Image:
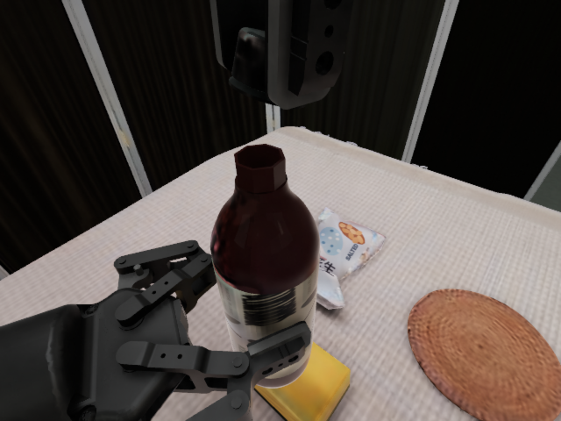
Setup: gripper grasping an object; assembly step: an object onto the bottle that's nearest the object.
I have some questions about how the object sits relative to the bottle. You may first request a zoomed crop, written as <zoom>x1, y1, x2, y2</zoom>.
<zoom>200, 70, 360, 230</zoom>
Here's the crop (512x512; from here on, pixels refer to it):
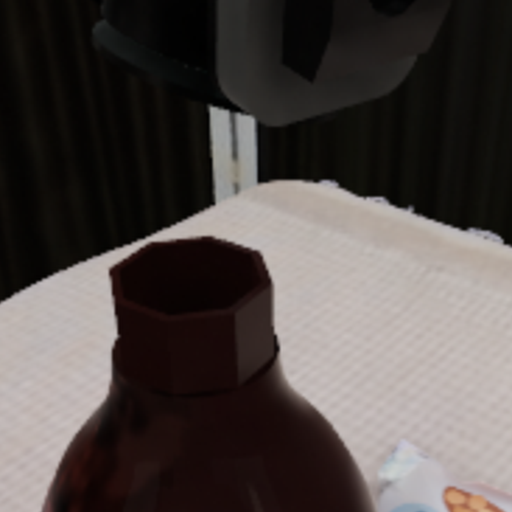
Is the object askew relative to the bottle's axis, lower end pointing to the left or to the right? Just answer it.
Left
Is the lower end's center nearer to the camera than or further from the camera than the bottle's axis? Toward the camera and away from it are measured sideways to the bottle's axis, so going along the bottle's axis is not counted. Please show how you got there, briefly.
Lower end at [218, 72], bottle at [190, 274]
Gap along the axis ≈ 29.8 mm
Pushed straight on, it lands at [229, 293]
Its miss has a component of 21.1 px nearer to the camera
Scale that way ≈ 3.78 px/mm
Offset = 21.1 / 3.78 = 5.6 mm
Answer: Nearer
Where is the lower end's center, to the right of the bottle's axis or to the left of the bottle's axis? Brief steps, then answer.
Lower end at [218, 72], bottle at [190, 274]
Gap along the axis ≈ 29.8 mm
Pushed straight on, it lands at [229, 293]
Its miss has a component of 37.8 px to the right
Scale that way ≈ 7.19 px/mm
Offset = 37.8 / 7.19 = 5.3 mm
Answer: Right
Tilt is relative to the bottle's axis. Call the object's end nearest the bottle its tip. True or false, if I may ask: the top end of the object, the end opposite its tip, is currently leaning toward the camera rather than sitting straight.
False
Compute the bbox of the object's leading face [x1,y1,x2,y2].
[91, 26, 339, 123]
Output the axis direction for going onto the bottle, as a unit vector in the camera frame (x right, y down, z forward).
[0.02, 0.76, 0.65]
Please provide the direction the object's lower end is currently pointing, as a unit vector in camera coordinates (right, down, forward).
[-0.27, 0.79, 0.54]
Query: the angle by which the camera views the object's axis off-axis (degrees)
77°
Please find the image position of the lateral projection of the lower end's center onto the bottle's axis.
[173, 57]
